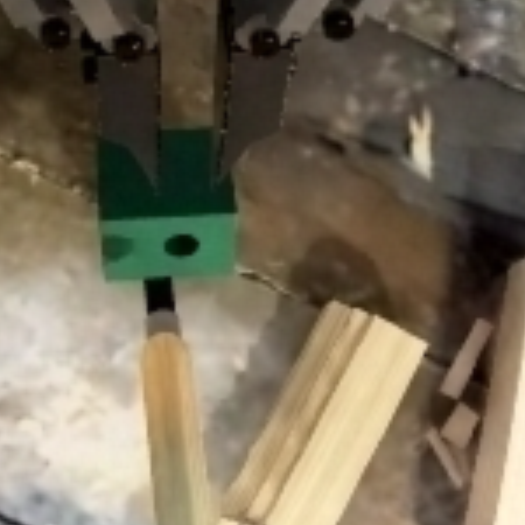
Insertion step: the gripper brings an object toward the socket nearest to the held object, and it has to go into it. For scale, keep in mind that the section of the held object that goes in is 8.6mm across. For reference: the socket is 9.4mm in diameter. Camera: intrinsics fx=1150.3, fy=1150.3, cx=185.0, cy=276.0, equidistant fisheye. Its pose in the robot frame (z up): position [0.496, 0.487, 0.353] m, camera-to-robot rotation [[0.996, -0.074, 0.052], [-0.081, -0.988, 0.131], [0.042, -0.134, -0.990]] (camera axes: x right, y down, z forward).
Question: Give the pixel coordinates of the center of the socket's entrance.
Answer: (181, 245)

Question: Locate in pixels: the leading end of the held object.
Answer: (157, 276)

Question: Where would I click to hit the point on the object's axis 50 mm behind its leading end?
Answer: (175, 449)

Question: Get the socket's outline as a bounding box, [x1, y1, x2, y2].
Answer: [163, 234, 199, 257]

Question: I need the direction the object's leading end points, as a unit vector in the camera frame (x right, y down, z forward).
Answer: [-0.10, -0.77, 0.63]

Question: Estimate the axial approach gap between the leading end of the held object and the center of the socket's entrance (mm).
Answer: 11.4 mm

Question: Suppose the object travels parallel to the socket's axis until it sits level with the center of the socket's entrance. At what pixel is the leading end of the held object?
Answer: (154, 241)

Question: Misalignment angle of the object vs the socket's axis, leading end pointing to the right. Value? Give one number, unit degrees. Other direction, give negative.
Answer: -1

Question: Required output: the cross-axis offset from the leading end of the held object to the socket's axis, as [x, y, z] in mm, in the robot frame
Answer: [6.8, -1.4, -2.2]

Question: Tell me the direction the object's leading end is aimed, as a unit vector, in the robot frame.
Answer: [-0.01, 0.85, -0.52]

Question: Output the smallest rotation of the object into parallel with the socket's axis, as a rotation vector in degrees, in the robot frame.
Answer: [2, -1, -1]

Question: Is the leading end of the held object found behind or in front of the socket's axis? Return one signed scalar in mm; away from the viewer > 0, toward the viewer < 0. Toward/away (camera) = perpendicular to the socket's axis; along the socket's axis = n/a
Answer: -2.8

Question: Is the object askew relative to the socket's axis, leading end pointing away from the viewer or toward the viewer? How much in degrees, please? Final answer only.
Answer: away, 2°

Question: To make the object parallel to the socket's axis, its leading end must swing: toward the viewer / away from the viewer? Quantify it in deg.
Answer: toward, 2°

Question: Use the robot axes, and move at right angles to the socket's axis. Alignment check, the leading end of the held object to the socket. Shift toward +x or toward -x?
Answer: +x

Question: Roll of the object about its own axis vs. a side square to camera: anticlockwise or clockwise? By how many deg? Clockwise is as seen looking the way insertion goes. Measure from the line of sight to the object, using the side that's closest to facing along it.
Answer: Hard to tell from this view: probably between 21° clockwise and 19° anticlockwise. A closer look or another angle would help.

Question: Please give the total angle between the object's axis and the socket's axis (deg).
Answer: 2°
